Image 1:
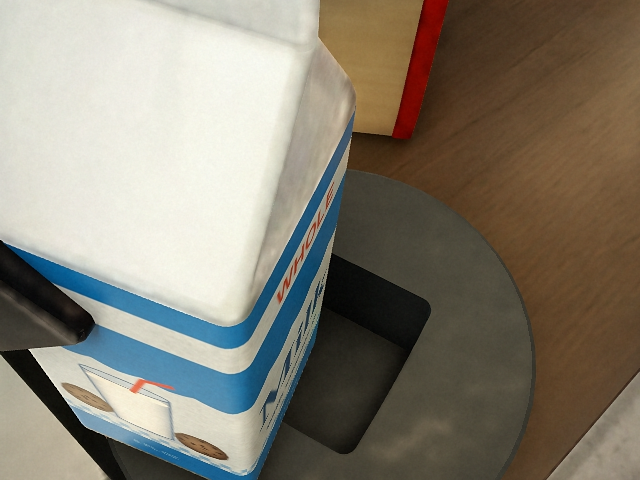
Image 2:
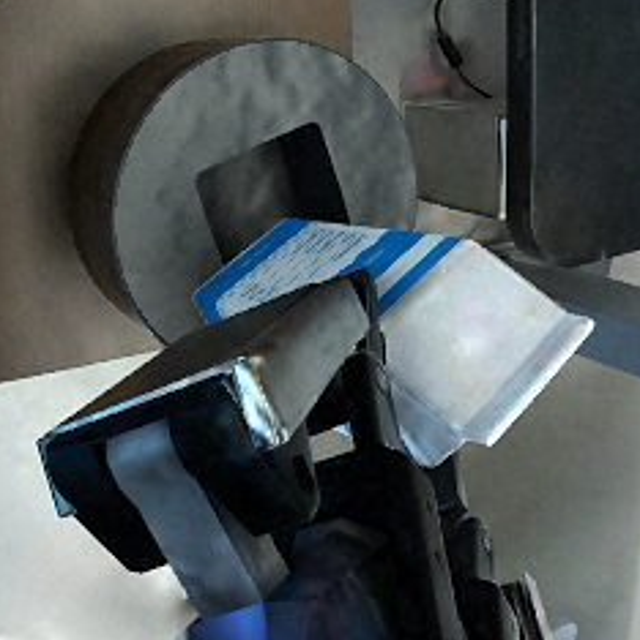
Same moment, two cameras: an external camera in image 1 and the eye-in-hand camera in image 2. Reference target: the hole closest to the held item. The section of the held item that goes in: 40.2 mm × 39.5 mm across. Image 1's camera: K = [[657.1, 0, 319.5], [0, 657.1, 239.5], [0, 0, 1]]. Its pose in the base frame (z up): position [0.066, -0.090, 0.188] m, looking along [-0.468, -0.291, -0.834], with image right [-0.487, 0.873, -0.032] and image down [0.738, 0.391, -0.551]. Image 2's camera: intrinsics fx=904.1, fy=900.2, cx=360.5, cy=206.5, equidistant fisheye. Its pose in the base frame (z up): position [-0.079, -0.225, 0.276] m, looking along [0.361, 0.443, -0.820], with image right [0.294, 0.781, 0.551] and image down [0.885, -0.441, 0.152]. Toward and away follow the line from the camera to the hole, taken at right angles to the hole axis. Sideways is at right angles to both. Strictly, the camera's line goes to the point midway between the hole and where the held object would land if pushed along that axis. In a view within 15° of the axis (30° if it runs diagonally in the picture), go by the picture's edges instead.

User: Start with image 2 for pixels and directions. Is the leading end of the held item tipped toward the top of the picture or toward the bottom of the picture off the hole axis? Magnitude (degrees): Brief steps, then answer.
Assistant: Leading end at (270, 305)
50 mm back along its center line: (375, 334)
If it were straight, that would be at (365, 354)
The difference has a component of 22.3 px toward the top of the picture
At about 4.02 px/mm, that's 22.3 / 4.02 = 5.5 mm
Its tail end leans asin(5.5 / 50) = 6° that way, so its leading end points toward the bottom of the picture
Answer: 6 degrees down

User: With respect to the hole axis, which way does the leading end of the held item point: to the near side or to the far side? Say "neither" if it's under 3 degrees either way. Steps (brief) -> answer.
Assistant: Leading end at (270, 305)
50 mm back along its center line: (375, 334)
If it were straight, that would be at (365, 354)
The difference has a component of 1.8 px to the far side
At about 3.17 px/mm, that's 1.8 / 3.17 = 0.6 mm
Its tail end leans asin(0.6 / 50) = 1° that way, so its leading end points to the near side
Answer: neither

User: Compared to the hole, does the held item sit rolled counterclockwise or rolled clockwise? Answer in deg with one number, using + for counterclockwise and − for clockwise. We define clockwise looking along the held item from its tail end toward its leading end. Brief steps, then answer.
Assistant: Across its leading end, its midline runs from (221, 347) to (316, 265)
Matched to the hole, that would run from (216, 337) to (321, 275)
So it's rolled about 10° counterclockwise
Answer: 10

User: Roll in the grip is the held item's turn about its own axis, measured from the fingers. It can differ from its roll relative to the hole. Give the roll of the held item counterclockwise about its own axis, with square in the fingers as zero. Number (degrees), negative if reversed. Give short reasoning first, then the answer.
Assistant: Across its leading end, its midline runs from (221, 347) to (316, 265)
Square in the fingers, that would run from (222, 349) to (315, 264)
So it's rolled about 2° clockwise
Answer: -2

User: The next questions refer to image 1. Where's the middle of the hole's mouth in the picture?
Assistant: (314, 333)

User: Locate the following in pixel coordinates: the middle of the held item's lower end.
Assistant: (204, 379)

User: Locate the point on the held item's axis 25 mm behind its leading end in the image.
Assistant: (195, 328)

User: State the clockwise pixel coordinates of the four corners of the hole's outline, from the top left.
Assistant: (285, 230), (438, 304), (349, 461), (185, 363)

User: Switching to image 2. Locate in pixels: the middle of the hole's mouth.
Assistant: (279, 212)

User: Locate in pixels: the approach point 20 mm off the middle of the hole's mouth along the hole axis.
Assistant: (313, 224)

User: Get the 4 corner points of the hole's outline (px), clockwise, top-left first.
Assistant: (191, 175), (318, 117), (357, 245), (239, 308)

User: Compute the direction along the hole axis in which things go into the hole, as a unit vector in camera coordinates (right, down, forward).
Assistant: [-0.55, -0.15, 0.82]

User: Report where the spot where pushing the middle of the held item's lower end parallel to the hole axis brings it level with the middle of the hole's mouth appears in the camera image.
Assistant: (263, 302)

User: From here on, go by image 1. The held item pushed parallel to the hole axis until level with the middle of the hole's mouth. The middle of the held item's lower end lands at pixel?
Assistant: (207, 386)

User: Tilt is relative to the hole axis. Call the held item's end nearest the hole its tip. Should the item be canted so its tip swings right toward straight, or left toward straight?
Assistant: Right

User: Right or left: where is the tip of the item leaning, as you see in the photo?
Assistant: left
